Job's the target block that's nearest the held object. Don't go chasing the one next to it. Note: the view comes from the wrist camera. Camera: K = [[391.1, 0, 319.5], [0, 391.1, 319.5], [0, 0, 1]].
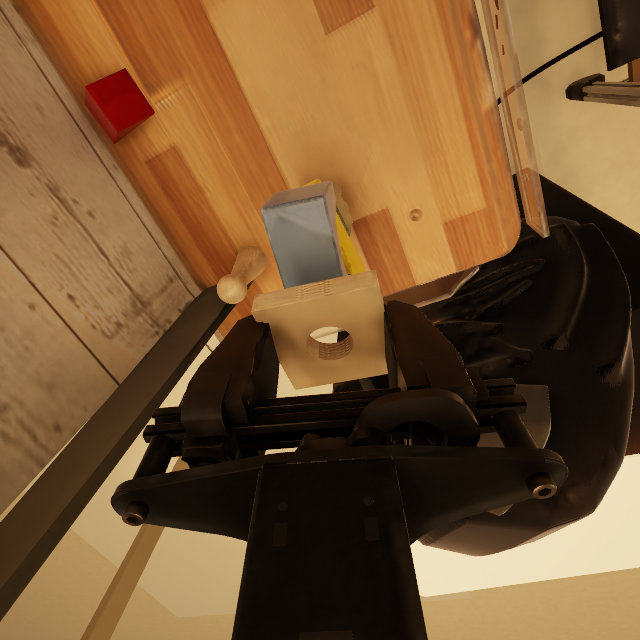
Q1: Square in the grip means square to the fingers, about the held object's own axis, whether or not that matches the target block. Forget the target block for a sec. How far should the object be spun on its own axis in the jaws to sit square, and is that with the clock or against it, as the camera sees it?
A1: 10.4 degrees with the clock

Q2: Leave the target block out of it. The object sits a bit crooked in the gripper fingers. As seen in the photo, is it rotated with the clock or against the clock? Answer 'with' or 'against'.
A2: against

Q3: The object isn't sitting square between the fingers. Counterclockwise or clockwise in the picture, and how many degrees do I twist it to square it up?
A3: Clockwise, 10.4°

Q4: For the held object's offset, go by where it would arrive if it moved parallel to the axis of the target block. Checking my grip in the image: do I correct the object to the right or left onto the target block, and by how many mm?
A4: Left, 15.5 mm

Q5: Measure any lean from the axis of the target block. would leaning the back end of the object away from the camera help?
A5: no

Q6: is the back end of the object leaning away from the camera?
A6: yes

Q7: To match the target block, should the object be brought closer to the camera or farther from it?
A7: Closer

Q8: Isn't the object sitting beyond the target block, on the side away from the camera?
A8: Yes

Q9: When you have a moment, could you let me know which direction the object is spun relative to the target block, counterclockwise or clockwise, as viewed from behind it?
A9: Counterclockwise

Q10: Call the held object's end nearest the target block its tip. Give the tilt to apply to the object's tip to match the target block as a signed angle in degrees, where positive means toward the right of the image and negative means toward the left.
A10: +9.3°

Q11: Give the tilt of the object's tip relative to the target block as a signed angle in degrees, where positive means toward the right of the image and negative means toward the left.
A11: -9.3°
